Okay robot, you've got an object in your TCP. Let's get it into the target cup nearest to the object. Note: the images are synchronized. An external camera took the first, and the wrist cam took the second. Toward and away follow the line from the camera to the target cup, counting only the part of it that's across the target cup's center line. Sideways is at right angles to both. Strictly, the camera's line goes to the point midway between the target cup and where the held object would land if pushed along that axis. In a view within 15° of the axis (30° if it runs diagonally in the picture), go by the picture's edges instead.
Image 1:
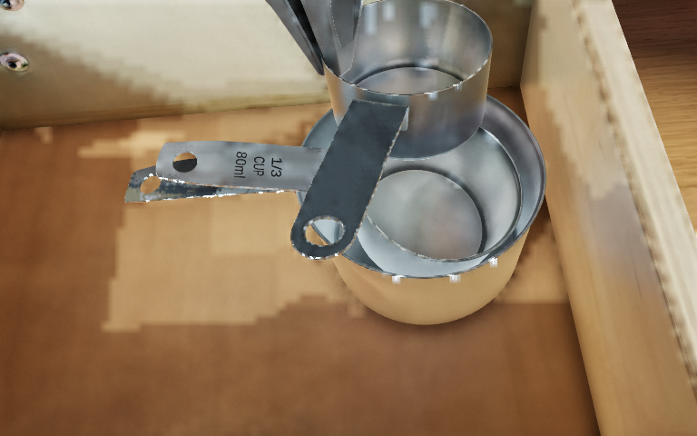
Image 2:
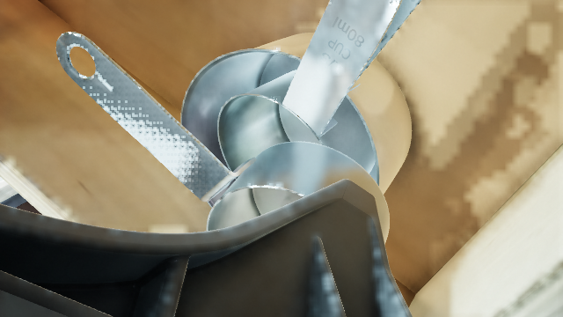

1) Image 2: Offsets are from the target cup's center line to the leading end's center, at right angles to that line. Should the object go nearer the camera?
No
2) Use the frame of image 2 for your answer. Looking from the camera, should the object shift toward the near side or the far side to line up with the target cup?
Far side
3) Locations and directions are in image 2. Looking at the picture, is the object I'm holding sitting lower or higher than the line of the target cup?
lower
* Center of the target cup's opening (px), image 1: (418, 169)
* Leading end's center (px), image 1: (409, 113)
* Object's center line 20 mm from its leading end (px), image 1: (409, 66)
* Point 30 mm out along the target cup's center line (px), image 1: (418, 112)
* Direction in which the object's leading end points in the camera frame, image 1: [0.07, 0.67, 0.74]
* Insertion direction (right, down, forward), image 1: [0.09, 0.52, 0.85]
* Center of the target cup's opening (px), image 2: (273, 162)
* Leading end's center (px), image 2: (315, 202)
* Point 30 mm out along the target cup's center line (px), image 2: (223, 202)
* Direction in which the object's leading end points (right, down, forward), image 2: [0.38, -0.55, 0.74]
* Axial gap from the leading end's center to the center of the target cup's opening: 5 mm
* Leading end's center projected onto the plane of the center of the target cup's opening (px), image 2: (321, 196)
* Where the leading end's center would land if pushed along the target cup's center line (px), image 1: (409, 121)
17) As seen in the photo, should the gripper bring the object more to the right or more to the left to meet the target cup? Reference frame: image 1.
It should bring it more to the right.
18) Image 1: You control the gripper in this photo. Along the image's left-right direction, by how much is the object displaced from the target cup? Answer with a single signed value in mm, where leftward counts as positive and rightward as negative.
+3 mm
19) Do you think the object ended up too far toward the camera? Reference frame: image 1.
No
